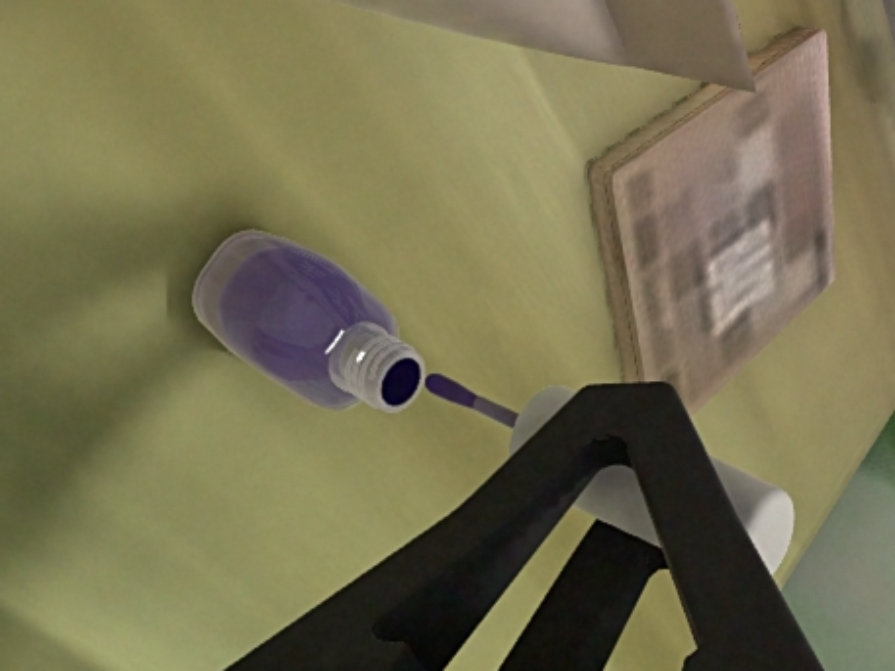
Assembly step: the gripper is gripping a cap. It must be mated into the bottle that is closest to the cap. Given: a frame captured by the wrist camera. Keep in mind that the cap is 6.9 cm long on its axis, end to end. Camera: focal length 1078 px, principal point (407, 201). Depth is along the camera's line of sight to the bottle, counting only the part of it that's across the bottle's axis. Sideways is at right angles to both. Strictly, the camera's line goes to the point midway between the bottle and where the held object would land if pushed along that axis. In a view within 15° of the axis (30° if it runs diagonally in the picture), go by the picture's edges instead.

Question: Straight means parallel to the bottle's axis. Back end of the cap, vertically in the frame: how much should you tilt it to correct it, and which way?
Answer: 4°, down
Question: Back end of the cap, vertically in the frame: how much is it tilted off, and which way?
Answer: 4°, up
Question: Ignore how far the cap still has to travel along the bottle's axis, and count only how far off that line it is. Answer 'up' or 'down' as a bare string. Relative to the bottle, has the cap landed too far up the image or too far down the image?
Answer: up
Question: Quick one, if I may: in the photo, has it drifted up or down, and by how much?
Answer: Up, 2.8 mm
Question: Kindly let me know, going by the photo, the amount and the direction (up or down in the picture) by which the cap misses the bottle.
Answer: Up, 2.8 mm
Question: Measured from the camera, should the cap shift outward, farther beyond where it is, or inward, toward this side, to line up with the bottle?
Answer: Inward
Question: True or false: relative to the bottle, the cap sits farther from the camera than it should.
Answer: True
